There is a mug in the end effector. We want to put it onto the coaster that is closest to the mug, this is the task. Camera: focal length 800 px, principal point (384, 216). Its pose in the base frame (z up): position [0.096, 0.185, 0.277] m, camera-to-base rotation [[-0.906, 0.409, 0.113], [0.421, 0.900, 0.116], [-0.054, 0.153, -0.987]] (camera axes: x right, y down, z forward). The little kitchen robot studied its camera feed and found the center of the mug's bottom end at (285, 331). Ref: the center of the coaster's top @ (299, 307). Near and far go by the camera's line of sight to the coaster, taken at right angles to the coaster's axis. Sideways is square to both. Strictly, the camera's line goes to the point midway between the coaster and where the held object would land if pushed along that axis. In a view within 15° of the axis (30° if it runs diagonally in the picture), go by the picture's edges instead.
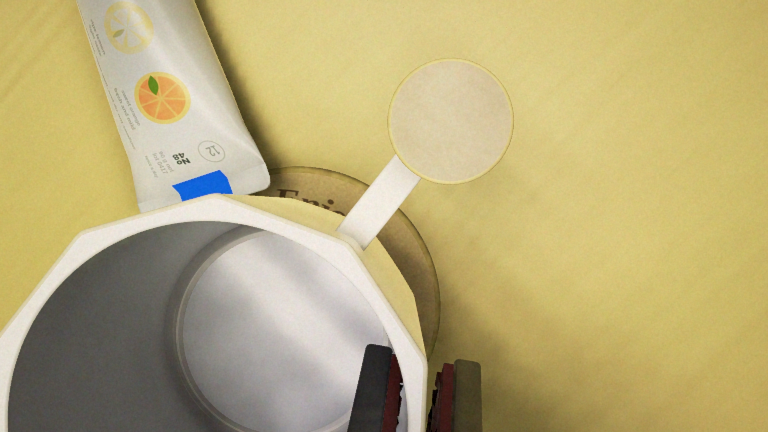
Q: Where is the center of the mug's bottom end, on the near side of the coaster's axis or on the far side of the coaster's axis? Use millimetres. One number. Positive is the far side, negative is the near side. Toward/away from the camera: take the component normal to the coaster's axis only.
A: 0

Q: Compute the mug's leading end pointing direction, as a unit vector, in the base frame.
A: [0.09, 0.11, -0.99]

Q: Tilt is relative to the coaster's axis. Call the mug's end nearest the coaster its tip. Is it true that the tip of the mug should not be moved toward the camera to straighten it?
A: No

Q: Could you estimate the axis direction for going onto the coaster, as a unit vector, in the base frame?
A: [0.00, 0.00, -1.00]

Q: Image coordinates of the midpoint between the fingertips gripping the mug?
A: (416, 384)

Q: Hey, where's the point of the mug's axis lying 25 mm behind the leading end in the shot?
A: (273, 345)

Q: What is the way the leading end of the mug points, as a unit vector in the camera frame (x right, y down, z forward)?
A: [0.02, -0.02, 1.00]

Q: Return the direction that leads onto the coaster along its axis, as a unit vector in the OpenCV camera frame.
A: [0.05, -0.15, 0.99]

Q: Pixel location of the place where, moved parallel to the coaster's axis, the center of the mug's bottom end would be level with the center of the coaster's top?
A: (300, 306)

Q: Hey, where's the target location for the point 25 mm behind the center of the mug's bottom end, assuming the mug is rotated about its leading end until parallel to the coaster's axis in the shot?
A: (270, 357)
